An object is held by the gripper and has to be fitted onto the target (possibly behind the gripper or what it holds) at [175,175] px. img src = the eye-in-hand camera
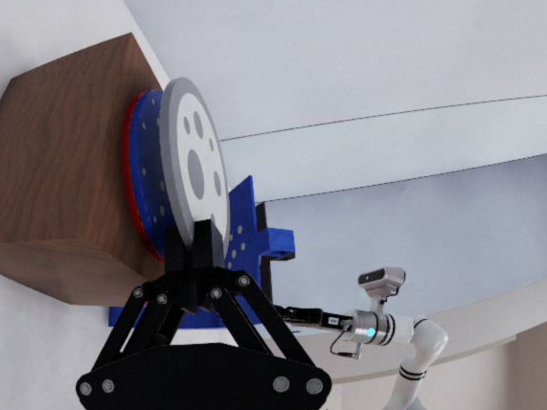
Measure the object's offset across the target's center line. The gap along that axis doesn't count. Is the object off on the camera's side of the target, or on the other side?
the camera's side
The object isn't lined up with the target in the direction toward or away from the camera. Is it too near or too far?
Too near
